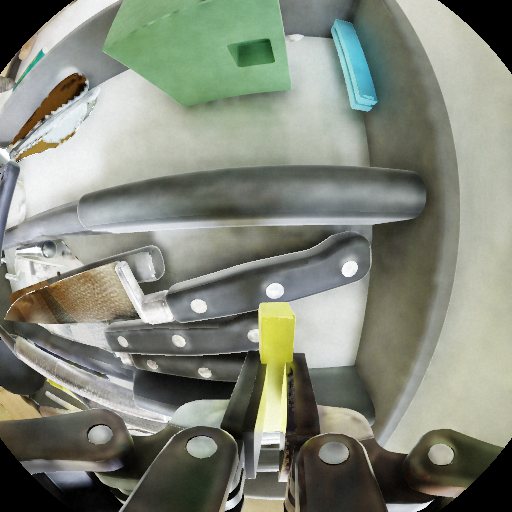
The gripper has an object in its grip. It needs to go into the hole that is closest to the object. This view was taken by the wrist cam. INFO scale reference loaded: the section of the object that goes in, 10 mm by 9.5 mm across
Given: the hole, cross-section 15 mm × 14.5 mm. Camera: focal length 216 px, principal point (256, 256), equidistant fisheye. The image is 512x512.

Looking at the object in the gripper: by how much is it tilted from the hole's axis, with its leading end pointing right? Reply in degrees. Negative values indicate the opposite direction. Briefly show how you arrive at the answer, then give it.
Leading end at (276, 308)
50 mm back along its center line: (271, 414)
If it were straight, that would be at (274, 416)
The difference has a component of 2.6 px left
At about 2.5 px/mm, that's 2.6 / 2.5 = 1.0 mm
Its back end leans asin(1.0 / 50) = 1° that way, so its leading end points right
Answer: 1
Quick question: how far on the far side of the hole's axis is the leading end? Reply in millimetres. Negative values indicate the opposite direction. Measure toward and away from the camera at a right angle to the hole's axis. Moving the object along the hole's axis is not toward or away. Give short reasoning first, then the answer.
Leading end at (276, 308), hole at (252, 53)
Gap along the axis ≈ 85.8 mm
Pushed straight in, it lands at (265, 37)
Its miss has a component of 16.0 px to the near side
Scale that way ≈ 1.79 px/mm
Offset = 16.0 / 1.79 = 8.9 mm
Answer: -8.9
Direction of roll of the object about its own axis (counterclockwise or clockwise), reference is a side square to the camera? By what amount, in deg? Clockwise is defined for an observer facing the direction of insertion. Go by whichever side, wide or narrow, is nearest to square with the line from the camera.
Clockwise, 9 degrees
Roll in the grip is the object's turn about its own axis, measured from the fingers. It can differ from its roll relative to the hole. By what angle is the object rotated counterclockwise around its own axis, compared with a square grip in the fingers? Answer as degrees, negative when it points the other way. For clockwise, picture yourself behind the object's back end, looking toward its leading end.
-11
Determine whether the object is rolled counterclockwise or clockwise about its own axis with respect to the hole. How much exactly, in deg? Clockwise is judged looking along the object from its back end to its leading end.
Clockwise, 15 degrees
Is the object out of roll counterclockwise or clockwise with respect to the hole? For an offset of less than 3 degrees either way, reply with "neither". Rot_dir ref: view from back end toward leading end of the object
Clockwise
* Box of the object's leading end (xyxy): [258, 300, 296, 317]
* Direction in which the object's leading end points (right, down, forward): [-0.01, -0.98, -0.21]
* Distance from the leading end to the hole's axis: 10.1 mm
